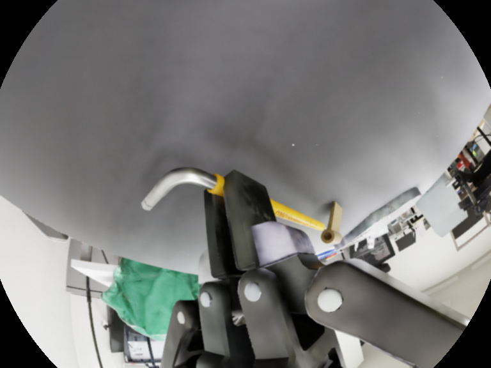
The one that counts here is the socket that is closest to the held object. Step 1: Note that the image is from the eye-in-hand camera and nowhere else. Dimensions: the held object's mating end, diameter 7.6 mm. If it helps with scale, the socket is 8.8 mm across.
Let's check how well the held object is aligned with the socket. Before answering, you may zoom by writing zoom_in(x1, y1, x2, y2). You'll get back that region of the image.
zoom_in(270, 180, 370, 280)
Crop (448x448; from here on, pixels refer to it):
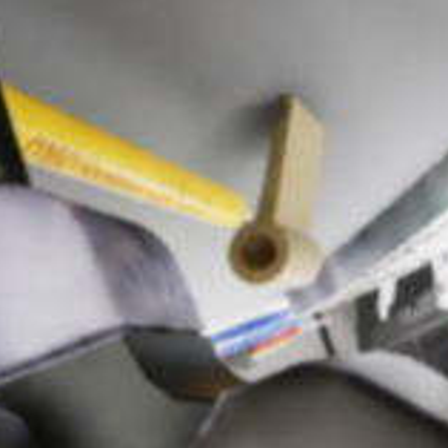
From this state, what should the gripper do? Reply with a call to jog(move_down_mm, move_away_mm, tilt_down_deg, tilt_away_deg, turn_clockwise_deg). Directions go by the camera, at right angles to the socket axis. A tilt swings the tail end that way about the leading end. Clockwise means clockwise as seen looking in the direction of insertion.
jog(7.2, -3.2, 0, 0, 0)
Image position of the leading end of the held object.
[245, 215]
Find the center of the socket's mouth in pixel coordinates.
[258, 252]
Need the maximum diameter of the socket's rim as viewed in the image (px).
38
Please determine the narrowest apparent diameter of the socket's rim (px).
35
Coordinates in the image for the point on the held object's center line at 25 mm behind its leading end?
[209, 201]
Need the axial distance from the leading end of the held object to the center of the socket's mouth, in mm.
8
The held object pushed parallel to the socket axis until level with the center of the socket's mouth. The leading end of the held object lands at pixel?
[255, 218]
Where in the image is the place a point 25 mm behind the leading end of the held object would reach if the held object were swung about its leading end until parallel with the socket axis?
[209, 202]
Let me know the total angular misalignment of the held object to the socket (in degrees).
0.5
